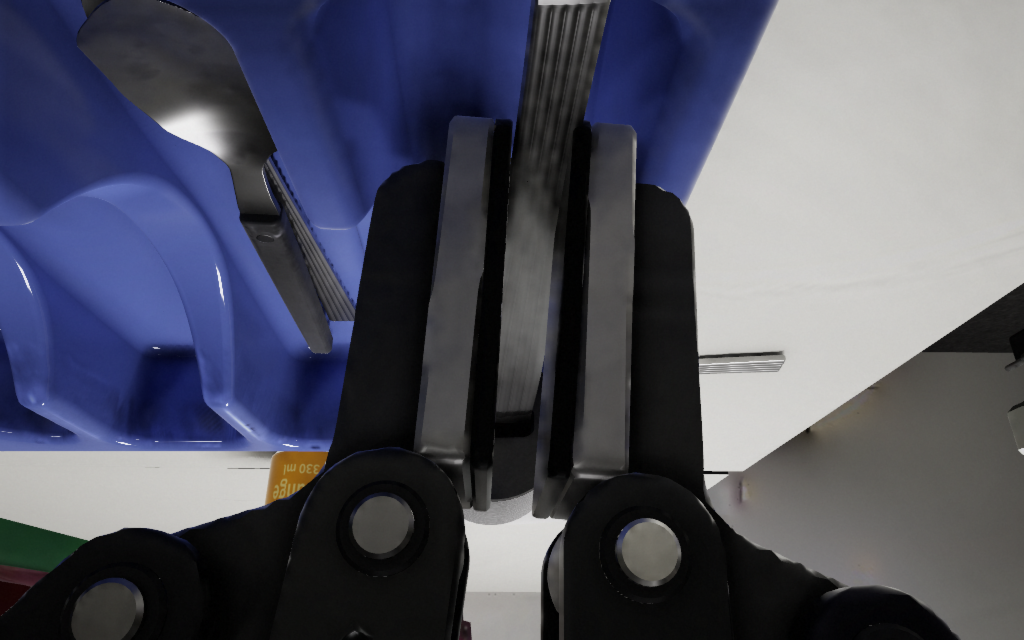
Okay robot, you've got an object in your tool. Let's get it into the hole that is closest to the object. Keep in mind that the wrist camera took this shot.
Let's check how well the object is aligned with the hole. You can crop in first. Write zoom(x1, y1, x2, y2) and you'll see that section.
zoom(420, 280, 610, 470)
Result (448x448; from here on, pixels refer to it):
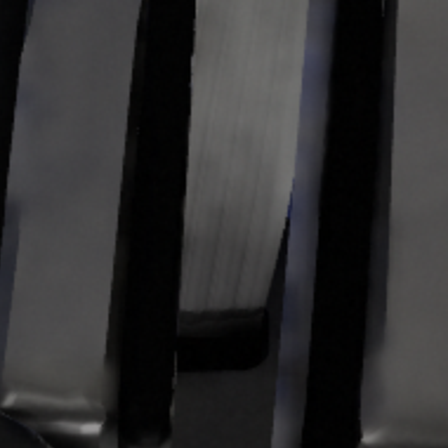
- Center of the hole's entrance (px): (172, 339)
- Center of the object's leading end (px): (191, 319)
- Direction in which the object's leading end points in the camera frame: [-0.06, 0.44, 0.90]
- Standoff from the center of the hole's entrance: 1.2 mm
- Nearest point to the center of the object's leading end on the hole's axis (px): (172, 335)
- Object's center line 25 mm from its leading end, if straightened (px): (198, 231)
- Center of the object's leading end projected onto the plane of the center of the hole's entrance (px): (191, 322)

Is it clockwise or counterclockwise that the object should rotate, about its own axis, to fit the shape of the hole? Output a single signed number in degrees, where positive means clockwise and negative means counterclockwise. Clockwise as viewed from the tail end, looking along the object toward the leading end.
7

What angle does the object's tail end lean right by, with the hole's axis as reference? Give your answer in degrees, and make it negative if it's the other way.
1

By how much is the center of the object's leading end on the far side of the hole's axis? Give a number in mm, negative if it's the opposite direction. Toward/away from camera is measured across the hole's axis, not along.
1.8

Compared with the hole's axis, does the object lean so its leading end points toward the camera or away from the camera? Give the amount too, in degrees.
1° toward
